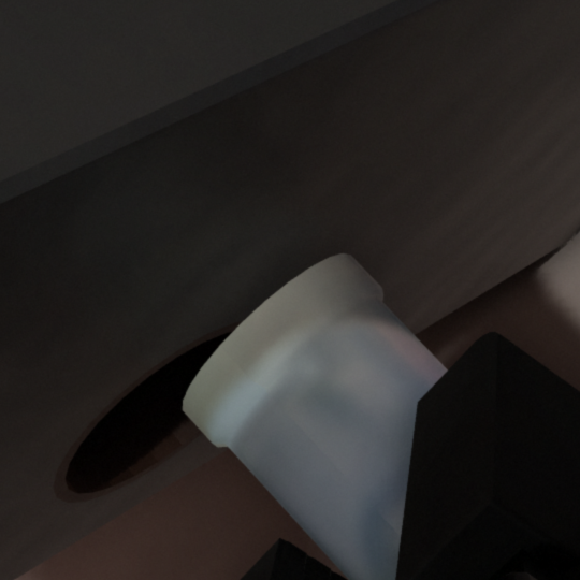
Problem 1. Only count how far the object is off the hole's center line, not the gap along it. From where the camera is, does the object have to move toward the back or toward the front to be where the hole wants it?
back
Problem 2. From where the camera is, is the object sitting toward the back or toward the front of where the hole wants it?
front
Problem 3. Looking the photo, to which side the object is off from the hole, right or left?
Right
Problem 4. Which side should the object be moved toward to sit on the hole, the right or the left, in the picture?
left
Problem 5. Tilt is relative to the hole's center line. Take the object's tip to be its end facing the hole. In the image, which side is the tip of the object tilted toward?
Left
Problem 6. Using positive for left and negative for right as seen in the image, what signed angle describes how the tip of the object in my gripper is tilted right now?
3°
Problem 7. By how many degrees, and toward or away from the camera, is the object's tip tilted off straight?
4 degrees, toward the camera.
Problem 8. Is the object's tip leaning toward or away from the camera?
It's leaning toward the camera.
